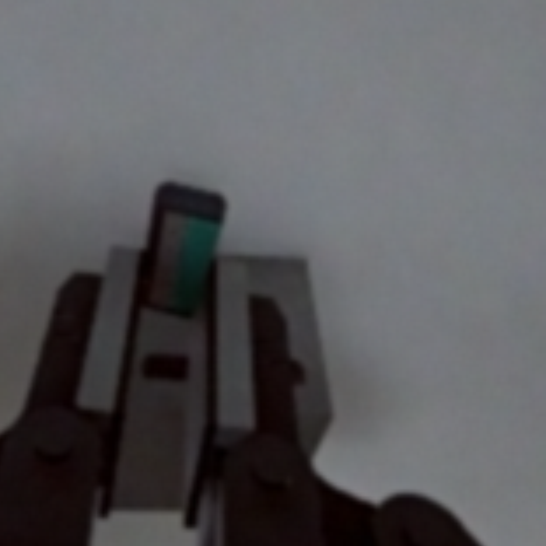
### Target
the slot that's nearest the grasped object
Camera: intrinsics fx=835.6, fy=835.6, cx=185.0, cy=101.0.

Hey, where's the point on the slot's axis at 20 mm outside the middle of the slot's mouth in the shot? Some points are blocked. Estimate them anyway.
(182, 311)

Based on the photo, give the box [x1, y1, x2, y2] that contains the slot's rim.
[140, 354, 200, 381]

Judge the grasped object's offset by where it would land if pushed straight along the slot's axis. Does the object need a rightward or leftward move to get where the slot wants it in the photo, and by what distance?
Rightward, 3.0 mm

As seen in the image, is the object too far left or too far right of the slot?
Too far left

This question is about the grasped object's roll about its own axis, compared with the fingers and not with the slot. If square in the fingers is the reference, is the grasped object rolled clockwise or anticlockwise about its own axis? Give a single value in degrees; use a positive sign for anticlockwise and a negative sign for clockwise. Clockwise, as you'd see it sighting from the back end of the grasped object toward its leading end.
-7

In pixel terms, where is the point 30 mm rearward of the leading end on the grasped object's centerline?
(185, 225)

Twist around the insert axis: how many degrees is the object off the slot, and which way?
13°, clockwise

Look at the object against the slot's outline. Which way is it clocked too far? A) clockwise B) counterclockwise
A

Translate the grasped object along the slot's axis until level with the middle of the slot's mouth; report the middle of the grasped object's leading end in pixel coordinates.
(156, 362)

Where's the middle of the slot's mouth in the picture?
(170, 367)

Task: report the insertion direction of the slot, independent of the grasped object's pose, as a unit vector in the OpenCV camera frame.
[-0.12, 0.74, 0.66]

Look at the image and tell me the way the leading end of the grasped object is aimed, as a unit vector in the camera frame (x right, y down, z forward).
[-0.11, 0.60, 0.79]

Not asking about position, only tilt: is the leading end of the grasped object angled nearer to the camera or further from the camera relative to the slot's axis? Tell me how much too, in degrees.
Further, 11°

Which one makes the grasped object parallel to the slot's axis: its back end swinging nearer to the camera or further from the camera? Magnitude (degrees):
Further, 11°

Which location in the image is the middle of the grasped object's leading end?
(167, 302)

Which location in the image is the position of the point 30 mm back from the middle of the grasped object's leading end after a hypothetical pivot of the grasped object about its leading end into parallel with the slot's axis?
(187, 195)
